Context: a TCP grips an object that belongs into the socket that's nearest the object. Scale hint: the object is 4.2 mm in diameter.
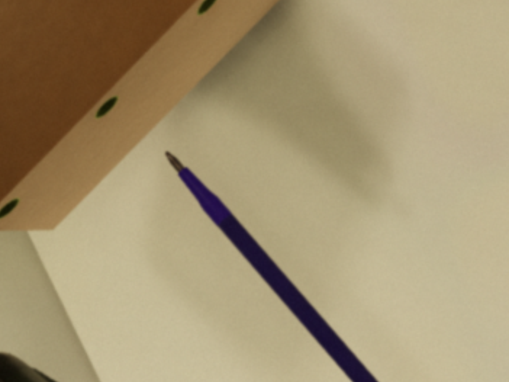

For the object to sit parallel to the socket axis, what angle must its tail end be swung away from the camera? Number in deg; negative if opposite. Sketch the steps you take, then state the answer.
If it were straight, the object would be seen about 79° from end-on
It's seen about 70° from end-on
Its tail end leans 79 - 70 = 9° toward the camera, so its leading end points away from the camera
So: 9
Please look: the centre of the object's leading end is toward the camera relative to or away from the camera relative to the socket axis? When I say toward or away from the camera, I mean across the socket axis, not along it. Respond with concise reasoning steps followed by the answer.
Leading end at [166, 152], socket at [106, 107]
Gap along the axis ≈ 13.2 mm
Pushed straight in, it lands at [121, 107]
Its miss has a component of 10.5 px away from the camera
Scale that way ≈ 1.42 px/mm
Offset = 10.5 / 1.42 = 7.4 mm
So: away
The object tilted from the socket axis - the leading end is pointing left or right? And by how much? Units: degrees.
right, 4°
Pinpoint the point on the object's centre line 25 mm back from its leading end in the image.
[242, 240]
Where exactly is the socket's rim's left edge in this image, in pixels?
[96, 117]
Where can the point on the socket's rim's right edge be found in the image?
[116, 97]
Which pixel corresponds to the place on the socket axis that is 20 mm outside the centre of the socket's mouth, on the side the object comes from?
[177, 178]
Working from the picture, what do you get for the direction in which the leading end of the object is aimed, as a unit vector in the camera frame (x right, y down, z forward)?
[-0.65, -0.75, 0.11]
